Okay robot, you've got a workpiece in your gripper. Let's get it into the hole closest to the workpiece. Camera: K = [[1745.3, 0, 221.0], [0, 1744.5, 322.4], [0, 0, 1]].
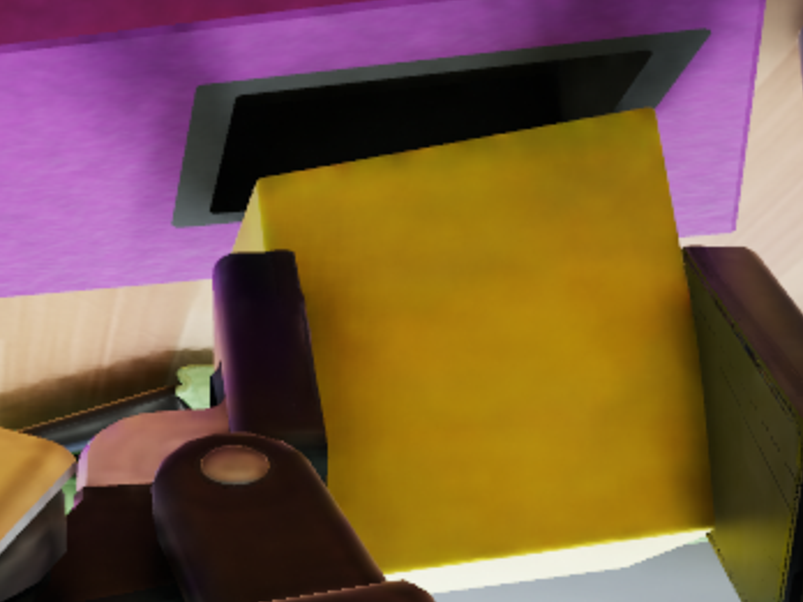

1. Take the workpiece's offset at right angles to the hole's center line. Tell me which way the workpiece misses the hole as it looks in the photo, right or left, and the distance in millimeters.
Right, 1 millimeter
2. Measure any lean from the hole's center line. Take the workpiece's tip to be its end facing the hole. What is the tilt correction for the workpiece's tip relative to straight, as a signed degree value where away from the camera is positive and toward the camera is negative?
+5°
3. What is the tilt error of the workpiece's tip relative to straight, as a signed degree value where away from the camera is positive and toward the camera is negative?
-5°
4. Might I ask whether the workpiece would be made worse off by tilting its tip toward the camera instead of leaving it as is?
Yes
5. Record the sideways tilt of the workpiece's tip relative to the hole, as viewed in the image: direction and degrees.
Left, 5°
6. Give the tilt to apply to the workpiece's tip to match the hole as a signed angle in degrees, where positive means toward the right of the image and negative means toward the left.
+5°
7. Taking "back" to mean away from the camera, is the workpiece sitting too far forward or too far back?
too far back
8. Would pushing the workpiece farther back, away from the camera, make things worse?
Yes
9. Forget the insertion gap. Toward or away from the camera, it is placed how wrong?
Too far away from the camera
